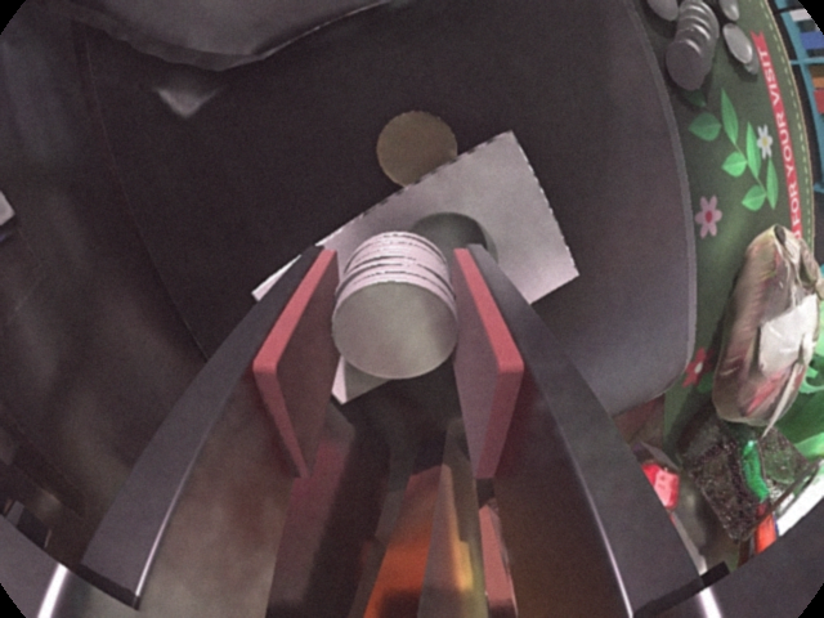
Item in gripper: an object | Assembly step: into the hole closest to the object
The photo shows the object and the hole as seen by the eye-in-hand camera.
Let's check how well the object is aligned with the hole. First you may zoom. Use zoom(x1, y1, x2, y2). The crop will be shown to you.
zoom(300, 90, 630, 420)
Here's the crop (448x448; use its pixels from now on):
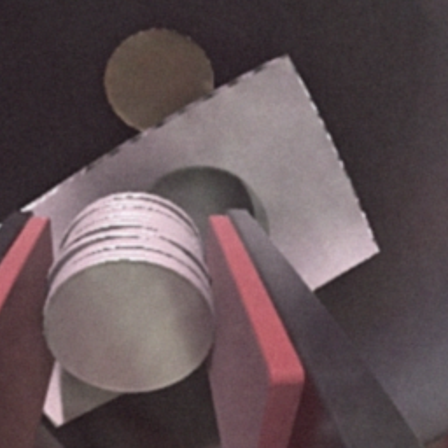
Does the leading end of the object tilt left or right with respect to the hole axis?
Right
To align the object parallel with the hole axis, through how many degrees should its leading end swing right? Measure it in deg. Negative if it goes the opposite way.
-3
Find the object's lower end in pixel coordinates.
[131, 257]
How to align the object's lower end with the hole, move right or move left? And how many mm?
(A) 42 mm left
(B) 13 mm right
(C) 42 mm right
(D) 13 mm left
B
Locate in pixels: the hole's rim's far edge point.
[210, 301]
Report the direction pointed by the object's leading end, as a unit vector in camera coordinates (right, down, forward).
[-0.01, -0.58, 0.82]
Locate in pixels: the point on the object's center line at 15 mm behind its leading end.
[128, 306]
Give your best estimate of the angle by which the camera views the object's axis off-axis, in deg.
30
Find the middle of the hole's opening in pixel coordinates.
[200, 235]
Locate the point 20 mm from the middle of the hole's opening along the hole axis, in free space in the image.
[215, 269]
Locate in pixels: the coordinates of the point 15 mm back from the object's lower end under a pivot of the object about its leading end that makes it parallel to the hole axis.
[129, 287]
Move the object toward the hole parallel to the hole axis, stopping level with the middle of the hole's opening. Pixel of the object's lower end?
[132, 246]
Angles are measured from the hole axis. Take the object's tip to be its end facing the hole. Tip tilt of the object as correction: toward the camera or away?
As correction, the tip should be tilted 12° away from the camera.
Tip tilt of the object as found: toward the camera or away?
As found, the tip is tilted 12° toward the camera.
